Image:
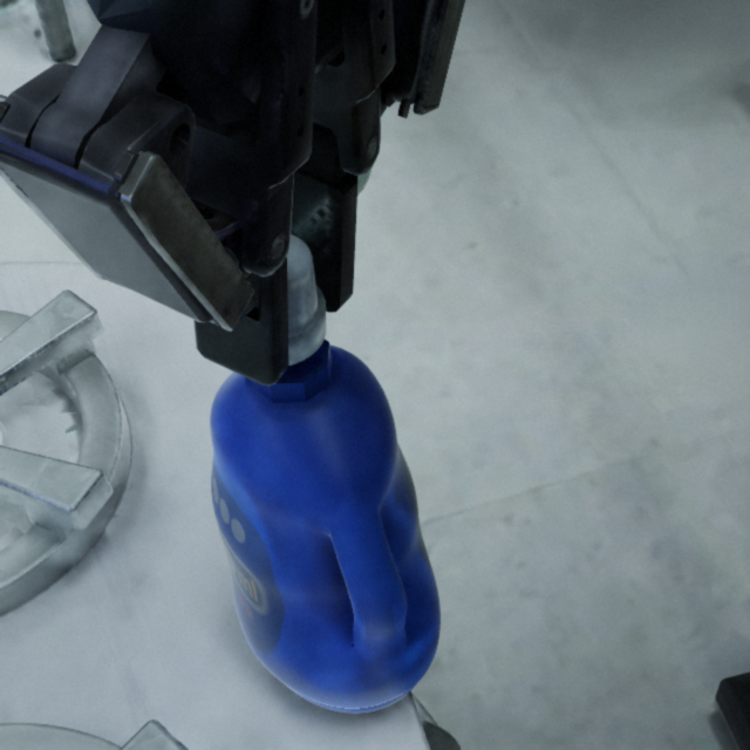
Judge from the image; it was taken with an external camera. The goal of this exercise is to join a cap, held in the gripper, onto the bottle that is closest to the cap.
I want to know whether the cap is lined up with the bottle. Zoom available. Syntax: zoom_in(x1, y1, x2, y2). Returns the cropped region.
zoom_in(150, 240, 340, 430)
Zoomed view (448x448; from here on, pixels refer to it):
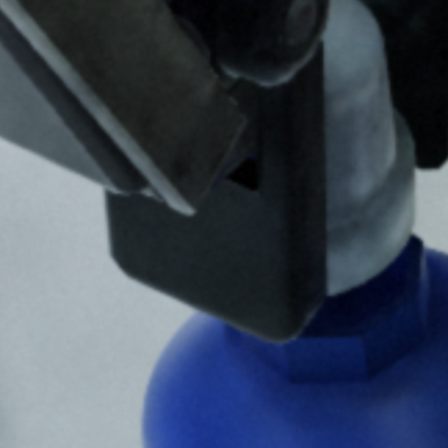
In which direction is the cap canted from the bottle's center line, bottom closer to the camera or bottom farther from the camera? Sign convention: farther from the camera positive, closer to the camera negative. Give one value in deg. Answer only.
1
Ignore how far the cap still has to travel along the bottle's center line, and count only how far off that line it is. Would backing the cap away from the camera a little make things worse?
Yes
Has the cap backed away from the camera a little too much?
Yes
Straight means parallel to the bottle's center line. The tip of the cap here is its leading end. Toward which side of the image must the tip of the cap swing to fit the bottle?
Right
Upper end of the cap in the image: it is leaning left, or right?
right
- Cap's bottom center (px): (291, 216)
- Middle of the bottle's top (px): (328, 269)
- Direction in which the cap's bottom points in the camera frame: [-0.02, 0.69, 0.73]
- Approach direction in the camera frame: [0.08, 0.69, 0.72]
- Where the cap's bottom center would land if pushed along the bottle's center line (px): (297, 249)
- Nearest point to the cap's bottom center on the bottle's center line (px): (323, 236)
